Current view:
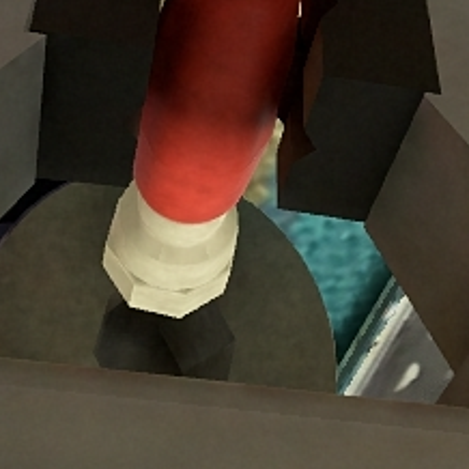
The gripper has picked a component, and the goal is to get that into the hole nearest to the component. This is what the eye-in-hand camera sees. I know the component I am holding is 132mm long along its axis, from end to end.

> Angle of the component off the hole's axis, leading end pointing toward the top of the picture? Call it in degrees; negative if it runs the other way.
-9

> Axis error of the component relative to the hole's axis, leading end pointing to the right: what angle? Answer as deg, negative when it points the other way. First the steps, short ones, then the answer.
Leading end at (167, 259)
30 mm back along its center line: (204, 116)
If it were straight, that would be at (274, 166)
The difference has a component of 67.4 px to the left
At about 9.31 px/mm, that's 67.4 / 9.31 = 7.2 mm
Its tail end leans asin(7.2 / 30) = 14° that way, so its leading end points to the right
=> +14

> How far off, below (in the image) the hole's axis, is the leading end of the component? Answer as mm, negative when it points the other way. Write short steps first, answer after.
Leading end at (167, 259), hole at (167, 345)
Gap along the axis ≈ 7.9 mm
Pushed straight in, it lands at (145, 278)
Its miss has a component of 64.0 px toward the top of the picture
Scale that way ≈ 7.84 px/mm
Offset = 64.0 / 7.84 = 8.2 mm
=> -8.2

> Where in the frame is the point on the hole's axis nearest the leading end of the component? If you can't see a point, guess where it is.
(190, 329)
